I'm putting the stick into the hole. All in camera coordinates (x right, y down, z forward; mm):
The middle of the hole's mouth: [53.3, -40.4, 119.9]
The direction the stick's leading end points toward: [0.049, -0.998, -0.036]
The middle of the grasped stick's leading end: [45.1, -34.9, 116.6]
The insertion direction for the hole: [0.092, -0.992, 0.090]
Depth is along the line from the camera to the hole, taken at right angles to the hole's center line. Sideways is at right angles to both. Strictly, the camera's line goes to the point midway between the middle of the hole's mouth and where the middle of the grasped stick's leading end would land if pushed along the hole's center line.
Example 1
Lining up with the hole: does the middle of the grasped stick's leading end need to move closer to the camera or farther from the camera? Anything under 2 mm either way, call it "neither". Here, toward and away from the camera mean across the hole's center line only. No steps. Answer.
Farther

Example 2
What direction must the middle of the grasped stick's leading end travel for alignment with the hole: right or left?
Right

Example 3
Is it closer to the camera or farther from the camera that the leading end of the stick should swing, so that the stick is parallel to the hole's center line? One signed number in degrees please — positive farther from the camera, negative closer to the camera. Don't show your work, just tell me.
8

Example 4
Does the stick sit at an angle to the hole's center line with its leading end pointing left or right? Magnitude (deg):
0°
